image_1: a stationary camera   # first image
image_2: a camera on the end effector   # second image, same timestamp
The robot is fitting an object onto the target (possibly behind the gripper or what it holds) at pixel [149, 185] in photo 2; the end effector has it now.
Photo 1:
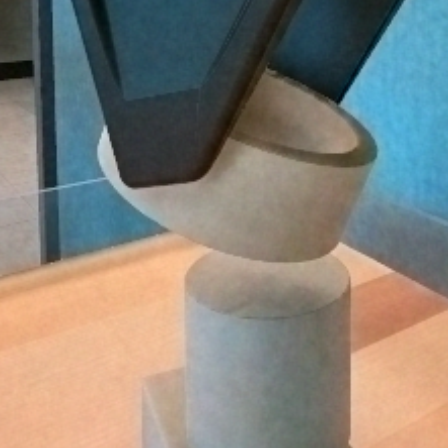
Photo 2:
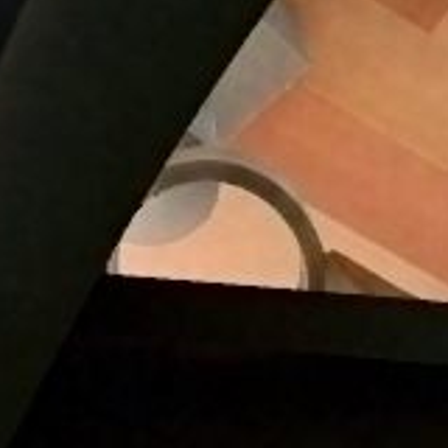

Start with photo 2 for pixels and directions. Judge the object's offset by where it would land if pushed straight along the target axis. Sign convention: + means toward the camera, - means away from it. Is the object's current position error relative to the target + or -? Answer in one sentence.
The error is -.
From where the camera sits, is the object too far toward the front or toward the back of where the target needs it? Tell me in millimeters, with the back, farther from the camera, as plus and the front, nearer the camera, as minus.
+2.8 mm
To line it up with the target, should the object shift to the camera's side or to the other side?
the camera's side
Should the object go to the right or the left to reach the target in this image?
The left
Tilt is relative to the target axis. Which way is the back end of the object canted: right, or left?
It's canted left.
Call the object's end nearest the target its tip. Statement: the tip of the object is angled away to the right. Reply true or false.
true
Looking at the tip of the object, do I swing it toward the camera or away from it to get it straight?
Toward
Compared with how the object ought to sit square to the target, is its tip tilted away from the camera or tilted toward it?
Away from the camera
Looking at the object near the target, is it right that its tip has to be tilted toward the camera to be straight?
Yes
